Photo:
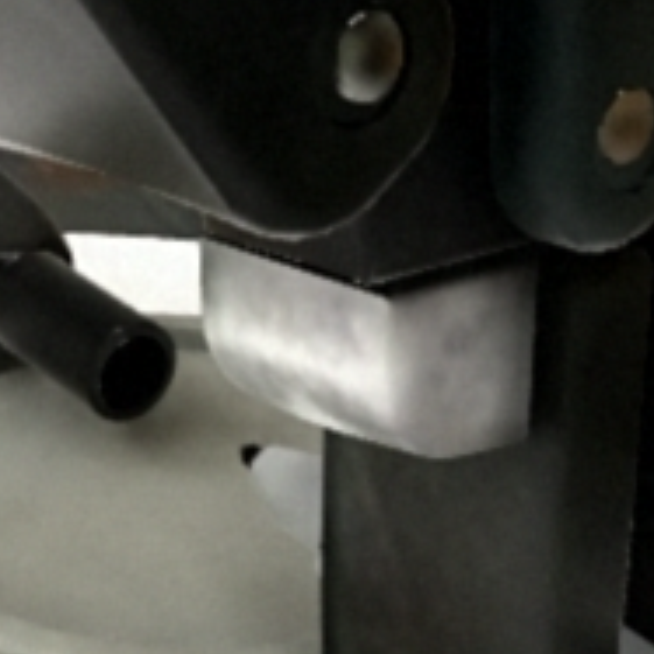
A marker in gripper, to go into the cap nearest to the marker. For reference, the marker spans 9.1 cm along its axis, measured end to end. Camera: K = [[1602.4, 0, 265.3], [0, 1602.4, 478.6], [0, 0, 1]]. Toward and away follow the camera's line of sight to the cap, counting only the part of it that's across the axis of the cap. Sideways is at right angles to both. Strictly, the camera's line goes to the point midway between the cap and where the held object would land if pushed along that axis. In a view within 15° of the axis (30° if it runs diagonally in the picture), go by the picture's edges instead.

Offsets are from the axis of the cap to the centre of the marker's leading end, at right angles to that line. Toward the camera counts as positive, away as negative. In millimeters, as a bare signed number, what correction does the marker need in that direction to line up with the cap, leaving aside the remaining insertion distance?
-2.5

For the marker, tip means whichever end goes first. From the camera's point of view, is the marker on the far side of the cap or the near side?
The near side

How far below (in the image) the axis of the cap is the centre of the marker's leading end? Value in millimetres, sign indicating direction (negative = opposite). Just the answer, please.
0.0
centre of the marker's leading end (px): (239, 446)
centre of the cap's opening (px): (134, 373)
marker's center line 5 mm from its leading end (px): (276, 472)
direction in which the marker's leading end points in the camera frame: [-0.62, -0.44, 0.65]
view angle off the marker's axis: 48°
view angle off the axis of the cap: 44°
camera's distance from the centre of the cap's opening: 14.8 cm
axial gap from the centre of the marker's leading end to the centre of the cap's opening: 17.7 mm
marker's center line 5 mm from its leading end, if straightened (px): (277, 472)
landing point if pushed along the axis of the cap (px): (117, 361)
